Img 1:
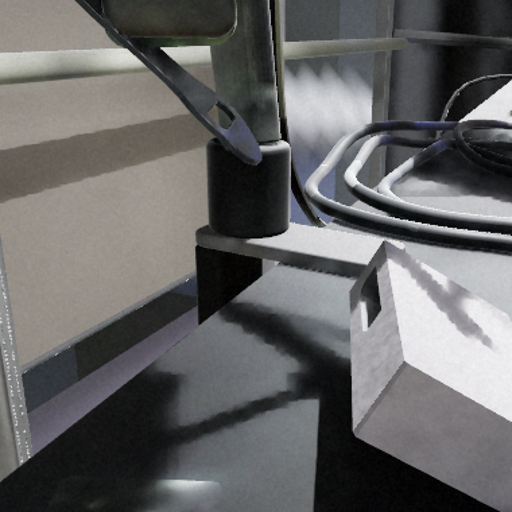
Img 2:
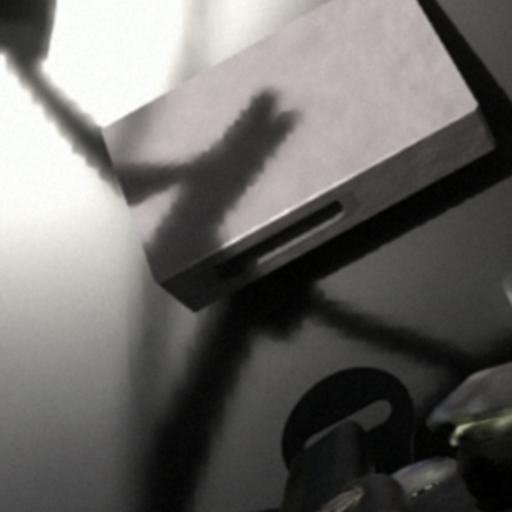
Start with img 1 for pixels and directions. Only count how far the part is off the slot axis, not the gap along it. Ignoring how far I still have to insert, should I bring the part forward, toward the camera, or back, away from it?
I should bring it back.
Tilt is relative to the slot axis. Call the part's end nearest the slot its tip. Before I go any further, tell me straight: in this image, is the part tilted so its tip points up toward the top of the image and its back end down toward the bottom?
No
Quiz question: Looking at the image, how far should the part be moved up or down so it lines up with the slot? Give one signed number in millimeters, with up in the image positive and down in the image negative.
-12 mm
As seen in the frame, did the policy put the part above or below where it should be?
Above
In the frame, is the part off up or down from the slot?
up
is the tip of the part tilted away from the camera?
yes
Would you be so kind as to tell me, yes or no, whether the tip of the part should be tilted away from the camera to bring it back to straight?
No
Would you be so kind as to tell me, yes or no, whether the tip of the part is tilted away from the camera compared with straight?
Yes
